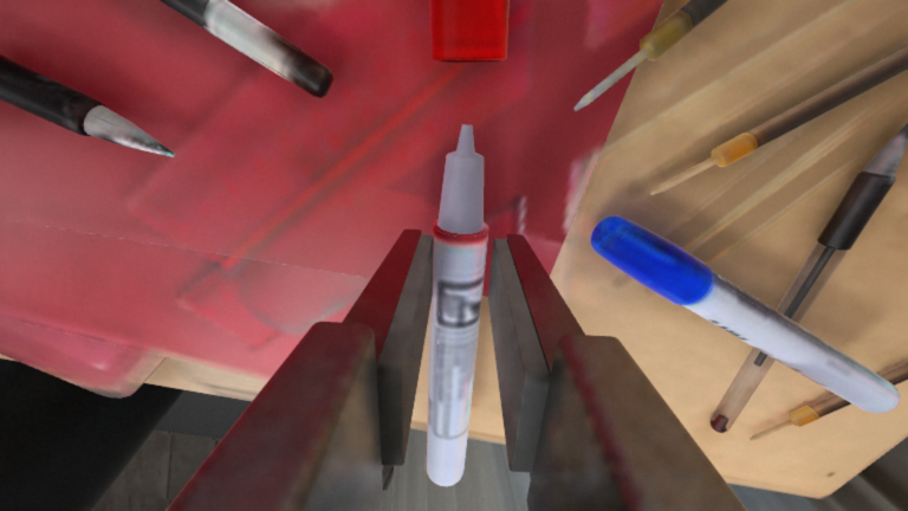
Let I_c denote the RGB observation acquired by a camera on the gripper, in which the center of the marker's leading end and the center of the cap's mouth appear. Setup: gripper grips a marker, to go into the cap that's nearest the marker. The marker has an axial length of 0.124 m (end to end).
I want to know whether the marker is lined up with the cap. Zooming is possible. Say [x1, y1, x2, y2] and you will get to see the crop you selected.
[360, 50, 590, 280]
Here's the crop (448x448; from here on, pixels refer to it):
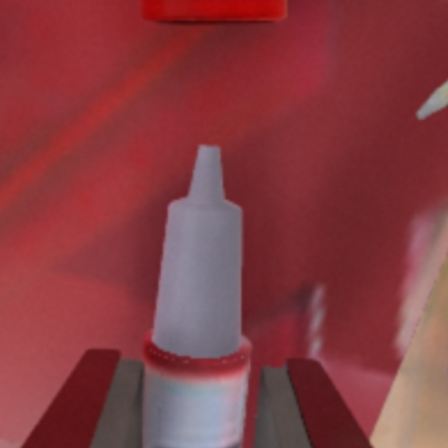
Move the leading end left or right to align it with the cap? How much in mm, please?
0 mm
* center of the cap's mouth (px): [212, 22]
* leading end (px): [209, 146]
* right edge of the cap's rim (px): [275, 21]
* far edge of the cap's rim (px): [212, 24]
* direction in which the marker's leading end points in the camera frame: [0.06, -0.90, -0.43]
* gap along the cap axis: 13 mm
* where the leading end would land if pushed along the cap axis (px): [211, 21]
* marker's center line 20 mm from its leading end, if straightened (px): [207, 308]
